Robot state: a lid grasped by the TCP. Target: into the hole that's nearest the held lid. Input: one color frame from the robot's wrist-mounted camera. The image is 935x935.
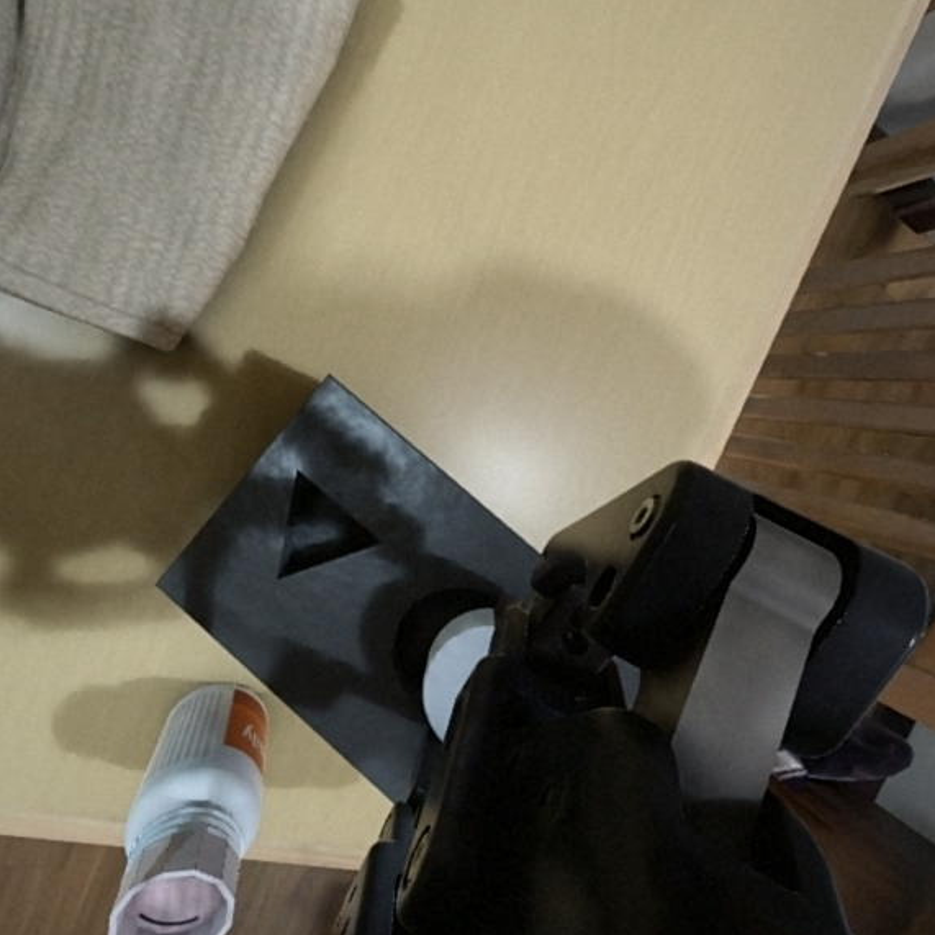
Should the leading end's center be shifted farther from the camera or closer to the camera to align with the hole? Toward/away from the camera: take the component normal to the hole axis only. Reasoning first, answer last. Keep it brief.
Leading end at (492, 672), hole at (459, 654)
Gap along the axis ≈ 6.7 mm
Pushed straight in, it lands at (490, 664)
Its miss has a component of 12.4 px farther from the camera
Scale that way ≈ 2.83 px/mm
Offset = 12.4 / 2.83 = 4.4 mm
=> Closer
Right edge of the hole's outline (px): (527, 649)
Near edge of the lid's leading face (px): (485, 608)
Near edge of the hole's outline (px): (451, 587)
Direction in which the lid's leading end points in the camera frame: [0.12, -0.02, 0.99]
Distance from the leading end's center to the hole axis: 11.6 mm
